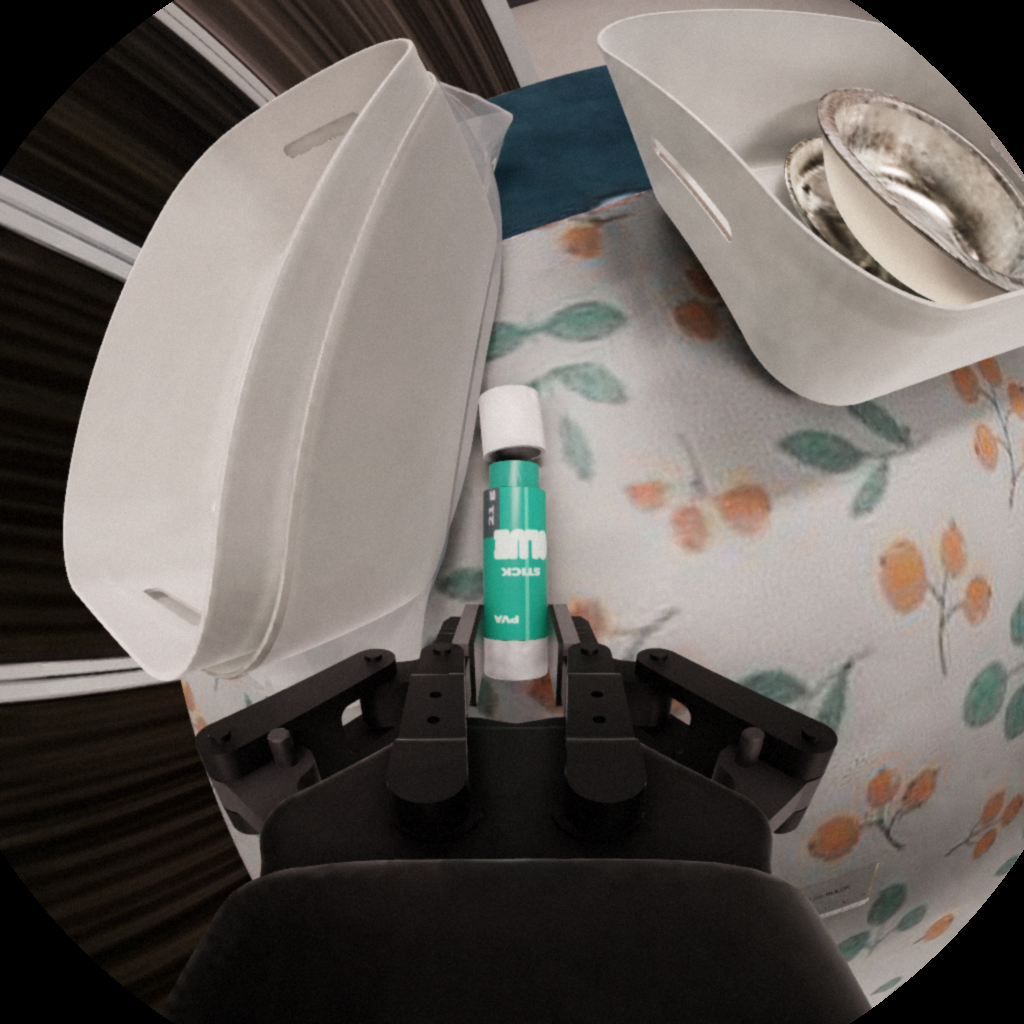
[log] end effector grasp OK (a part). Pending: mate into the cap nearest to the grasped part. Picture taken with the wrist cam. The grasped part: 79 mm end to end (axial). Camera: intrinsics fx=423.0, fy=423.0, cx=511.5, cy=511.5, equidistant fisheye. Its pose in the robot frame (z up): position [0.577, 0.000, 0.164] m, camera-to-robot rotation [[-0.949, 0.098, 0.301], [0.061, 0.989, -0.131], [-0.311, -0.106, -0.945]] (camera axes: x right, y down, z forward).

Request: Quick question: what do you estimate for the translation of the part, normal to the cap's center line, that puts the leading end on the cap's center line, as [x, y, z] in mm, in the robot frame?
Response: [-1.2, -0.1, 1.6]
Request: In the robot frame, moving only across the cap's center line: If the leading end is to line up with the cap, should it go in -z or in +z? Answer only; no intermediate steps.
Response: +z
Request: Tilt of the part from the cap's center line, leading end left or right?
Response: Right
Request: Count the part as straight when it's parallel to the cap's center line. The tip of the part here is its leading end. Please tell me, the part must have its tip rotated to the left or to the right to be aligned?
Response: To the left.
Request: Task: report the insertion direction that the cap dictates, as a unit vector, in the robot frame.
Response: [0.04, -1.00, 0.00]
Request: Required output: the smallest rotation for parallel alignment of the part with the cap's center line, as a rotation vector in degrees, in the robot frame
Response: [-2, 0, 5]
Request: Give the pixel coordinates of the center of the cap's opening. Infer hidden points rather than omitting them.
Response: [514, 455]
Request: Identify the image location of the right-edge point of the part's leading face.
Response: [539, 466]
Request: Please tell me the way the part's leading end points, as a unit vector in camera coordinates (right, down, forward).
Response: [-0.01, -0.99, 0.15]
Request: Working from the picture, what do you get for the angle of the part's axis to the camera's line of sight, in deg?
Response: 75
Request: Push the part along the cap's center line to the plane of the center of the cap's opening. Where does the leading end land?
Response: [513, 456]
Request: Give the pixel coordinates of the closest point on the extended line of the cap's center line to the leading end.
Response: [515, 465]
